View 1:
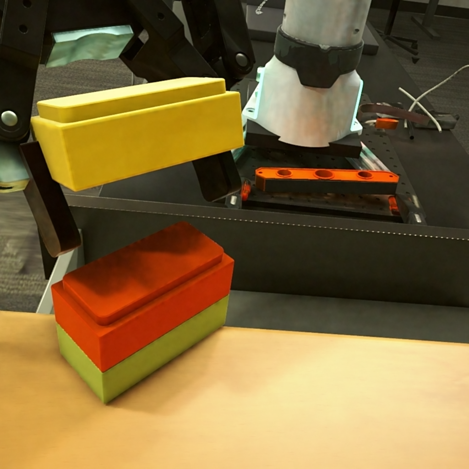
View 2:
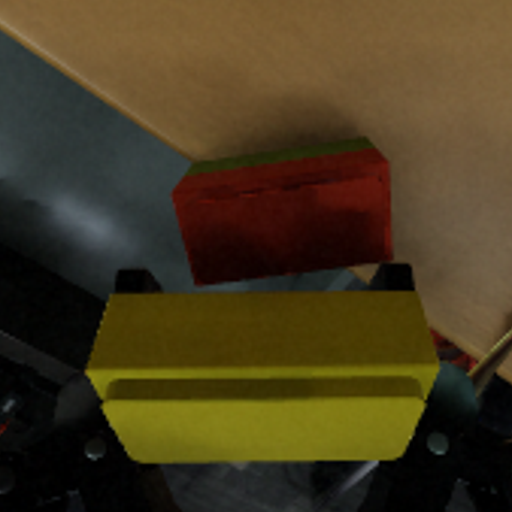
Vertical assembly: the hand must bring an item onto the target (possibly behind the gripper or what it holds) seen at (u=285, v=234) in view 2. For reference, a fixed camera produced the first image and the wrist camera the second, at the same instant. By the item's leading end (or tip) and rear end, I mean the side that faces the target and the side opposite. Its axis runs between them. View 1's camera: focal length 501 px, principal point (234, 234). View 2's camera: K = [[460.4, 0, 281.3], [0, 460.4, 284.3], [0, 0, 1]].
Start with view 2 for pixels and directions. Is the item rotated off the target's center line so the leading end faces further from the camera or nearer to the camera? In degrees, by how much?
19° nearer
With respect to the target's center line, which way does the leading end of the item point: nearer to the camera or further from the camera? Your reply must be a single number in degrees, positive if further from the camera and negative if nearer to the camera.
-19
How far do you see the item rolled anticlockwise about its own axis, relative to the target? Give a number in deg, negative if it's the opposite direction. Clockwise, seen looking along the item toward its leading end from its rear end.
-8
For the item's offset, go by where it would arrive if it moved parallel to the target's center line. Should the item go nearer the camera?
Yes
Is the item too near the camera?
No
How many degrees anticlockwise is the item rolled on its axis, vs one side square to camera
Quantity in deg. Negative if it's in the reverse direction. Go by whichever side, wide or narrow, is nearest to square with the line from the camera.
2
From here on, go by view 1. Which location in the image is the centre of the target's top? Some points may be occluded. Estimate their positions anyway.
(148, 262)
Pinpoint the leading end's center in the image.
(145, 160)
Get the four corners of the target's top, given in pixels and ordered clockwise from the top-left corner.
(58, 276), (184, 218), (228, 250), (101, 320)
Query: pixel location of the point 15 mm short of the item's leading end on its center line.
(138, 116)
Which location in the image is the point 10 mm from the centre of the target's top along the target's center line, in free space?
(148, 242)
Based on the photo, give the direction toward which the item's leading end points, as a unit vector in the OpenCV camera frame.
[0.09, 0.92, 0.39]
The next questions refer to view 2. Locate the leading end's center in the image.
(266, 336)
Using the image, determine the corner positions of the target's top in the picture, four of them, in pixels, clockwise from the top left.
(176, 204), (384, 174), (388, 262), (198, 287)
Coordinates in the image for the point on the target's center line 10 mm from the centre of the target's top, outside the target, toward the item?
(286, 247)
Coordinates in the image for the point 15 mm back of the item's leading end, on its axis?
(265, 394)
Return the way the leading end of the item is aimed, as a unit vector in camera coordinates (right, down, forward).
[-0.01, -0.73, 0.69]
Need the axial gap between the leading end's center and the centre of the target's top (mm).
37.6
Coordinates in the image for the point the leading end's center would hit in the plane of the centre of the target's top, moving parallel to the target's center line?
(270, 267)
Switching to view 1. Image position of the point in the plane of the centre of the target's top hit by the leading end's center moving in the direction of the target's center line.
(145, 243)
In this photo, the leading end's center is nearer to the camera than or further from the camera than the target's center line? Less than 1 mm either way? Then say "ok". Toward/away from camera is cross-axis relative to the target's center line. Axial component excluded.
Further
